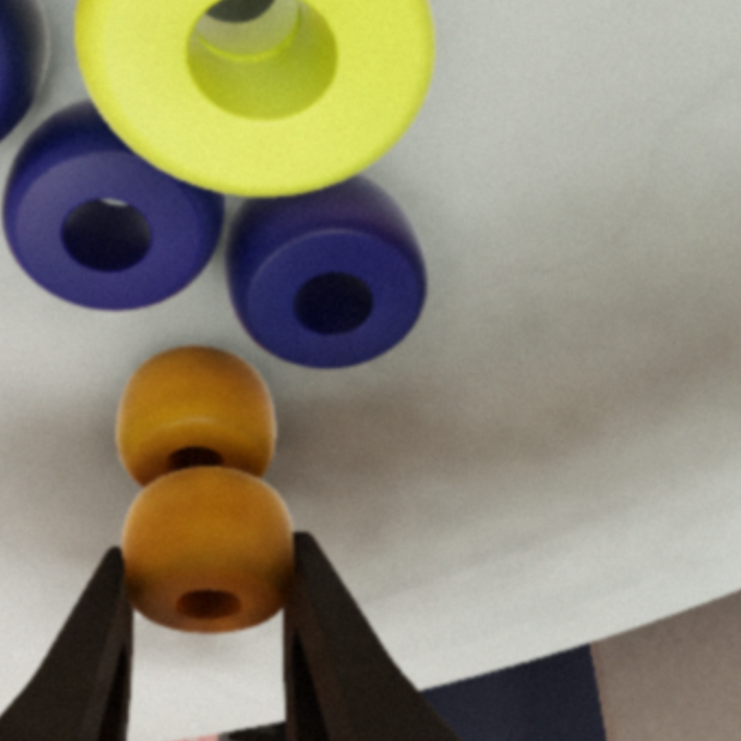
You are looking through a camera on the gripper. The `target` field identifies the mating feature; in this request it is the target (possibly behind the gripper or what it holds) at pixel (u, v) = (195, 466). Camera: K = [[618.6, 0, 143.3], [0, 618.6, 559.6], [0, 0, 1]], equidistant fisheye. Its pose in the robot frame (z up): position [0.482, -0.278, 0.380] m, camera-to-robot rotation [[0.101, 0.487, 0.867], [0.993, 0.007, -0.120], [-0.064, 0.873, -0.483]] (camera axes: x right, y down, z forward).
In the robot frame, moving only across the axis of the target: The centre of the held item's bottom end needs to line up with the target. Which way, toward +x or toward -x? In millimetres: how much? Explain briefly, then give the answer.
Move to the right ≈ -2.3 mm, along [0.03, 1.00, 0.00]
Move further from the camera ≈ -3.5 mm, along [1.00, -0.03, 0.00]
x: -2.3 × 0.03 + -3.5 × 1.0 = -3.6 mm
Answer: -x, 3.6 mm
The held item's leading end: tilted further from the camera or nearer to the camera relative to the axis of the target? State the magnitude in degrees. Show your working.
If it were straight, the held item would be seen about 56° from end-on
It's seen about 55° from end-on
Its rear end leans 56 - 55 = 1° nearer to the camera, so its leading end points further from the camera
Answer: further, 1 deg
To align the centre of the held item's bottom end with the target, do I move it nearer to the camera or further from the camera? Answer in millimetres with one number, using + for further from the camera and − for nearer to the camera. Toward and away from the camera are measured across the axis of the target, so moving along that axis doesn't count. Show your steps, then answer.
Leading end at [208, 508], target at [195, 466]
Gap along the axis ≈ 6.2 mm
Pushed straight on, it lands at [208, 479]
Its miss has a component of 12.1 px further from the camera
Scale that way ≈ 3.45 px/mm
Offset = 12.1 / 3.45 = 3.5 mm
Answer: -3.5
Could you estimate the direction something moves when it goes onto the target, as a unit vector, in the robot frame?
[0.00, 0.00, -1.00]
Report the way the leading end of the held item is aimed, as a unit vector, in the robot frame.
[0.01, -0.01, -1.00]
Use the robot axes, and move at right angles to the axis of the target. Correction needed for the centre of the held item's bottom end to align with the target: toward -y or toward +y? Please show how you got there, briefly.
Move to the right ≈ -2.3 mm, along [0.03, 1.00, 0.00]
Move further from the camera ≈ -3.5 mm, along [1.00, -0.03, 0.00]
y: -2.3 × 1.0 + -3.5 × -0.03 = -2.2 mm
Answer: -y
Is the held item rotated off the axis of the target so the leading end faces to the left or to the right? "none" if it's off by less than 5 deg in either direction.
none
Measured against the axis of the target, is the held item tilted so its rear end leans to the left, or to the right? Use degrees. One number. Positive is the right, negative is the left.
1
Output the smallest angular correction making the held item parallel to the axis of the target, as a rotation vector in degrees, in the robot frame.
[1, 1, 0]
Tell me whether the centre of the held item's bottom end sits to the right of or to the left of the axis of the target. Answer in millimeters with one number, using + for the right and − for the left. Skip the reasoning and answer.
2.3
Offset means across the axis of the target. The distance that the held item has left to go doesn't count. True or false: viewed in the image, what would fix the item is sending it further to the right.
False
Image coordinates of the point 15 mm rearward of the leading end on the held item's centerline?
[208, 585]
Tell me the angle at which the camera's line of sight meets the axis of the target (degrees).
52 deg
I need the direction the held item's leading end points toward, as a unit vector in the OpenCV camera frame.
[0.05, -0.87, 0.49]
